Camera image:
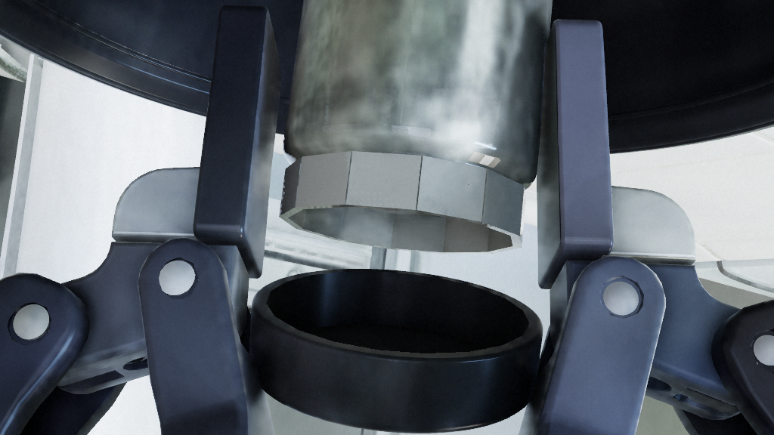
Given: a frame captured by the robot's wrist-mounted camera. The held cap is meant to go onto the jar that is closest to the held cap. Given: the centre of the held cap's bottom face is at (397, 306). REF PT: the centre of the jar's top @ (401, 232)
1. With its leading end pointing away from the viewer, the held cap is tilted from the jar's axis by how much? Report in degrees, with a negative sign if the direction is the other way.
-22.2
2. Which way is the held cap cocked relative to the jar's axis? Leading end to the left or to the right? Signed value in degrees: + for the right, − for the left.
-1.2
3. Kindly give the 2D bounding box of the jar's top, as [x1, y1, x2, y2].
[281, 204, 521, 254]
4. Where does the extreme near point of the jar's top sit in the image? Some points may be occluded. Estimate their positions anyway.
(403, 208)
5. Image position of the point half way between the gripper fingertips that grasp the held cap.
(409, 35)
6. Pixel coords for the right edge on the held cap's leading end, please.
(542, 320)
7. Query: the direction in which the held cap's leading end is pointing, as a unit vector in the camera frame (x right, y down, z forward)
[0.08, -0.98, -0.20]
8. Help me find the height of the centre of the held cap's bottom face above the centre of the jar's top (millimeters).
12.0 mm
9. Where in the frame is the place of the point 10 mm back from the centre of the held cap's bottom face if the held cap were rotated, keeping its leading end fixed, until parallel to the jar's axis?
(390, 372)
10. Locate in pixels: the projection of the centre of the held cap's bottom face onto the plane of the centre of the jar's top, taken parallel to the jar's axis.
(406, 230)
